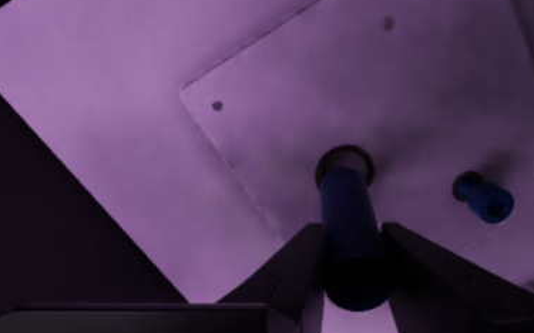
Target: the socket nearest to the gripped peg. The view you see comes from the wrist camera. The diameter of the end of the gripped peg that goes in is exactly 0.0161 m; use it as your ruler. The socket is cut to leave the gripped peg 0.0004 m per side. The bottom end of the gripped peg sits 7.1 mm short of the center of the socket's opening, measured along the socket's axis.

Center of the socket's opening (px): [344, 174]
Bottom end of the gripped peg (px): [342, 187]
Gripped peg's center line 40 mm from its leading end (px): [355, 261]
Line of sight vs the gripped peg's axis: 28°
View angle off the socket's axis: 26°
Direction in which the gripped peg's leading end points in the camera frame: [0.03, -0.40, 0.91]
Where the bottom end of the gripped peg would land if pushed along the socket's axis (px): [337, 180]
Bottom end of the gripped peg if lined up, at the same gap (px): [350, 181]

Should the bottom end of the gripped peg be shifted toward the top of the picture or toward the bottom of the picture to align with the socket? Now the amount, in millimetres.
Up, 2.2 mm

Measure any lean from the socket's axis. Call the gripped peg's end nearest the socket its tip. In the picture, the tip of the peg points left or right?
right

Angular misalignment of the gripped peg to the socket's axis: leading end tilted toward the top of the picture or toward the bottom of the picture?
Up
